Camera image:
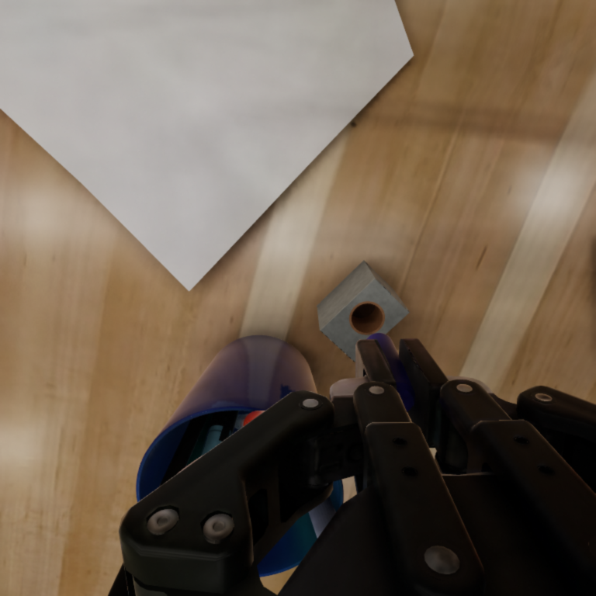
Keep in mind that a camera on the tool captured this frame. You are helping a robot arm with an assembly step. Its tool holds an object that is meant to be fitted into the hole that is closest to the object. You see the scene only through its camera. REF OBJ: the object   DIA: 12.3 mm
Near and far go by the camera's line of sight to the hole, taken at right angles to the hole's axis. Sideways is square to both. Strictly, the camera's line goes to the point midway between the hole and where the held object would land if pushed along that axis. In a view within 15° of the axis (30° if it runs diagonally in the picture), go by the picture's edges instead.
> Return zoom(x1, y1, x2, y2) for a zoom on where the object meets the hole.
zoom(320, 280, 420, 380)
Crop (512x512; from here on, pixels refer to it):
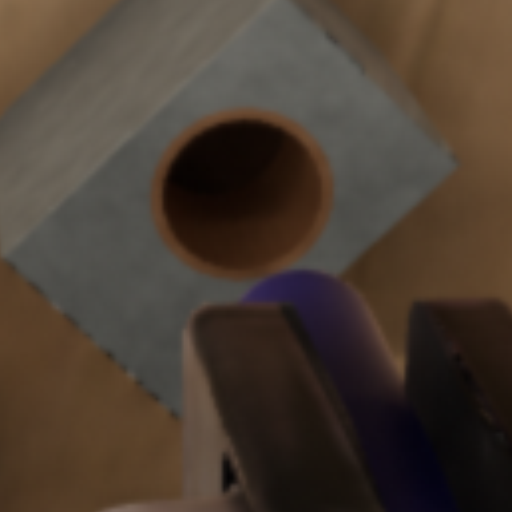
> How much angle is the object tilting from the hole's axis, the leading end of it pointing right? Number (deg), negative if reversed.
1
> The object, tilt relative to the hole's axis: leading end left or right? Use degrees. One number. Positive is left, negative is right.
-1
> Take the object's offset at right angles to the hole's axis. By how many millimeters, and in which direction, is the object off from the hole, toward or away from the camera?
2 mm away from the camera
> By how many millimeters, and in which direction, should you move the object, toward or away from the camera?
2 mm toward the camera
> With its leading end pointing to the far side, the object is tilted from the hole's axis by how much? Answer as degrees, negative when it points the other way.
1
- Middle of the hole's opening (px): [242, 195]
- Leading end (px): [298, 337]
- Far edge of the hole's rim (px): [270, 263]
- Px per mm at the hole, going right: 10.8
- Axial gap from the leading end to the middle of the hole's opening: 29 mm
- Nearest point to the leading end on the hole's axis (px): [292, 315]
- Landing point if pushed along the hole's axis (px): [247, 215]
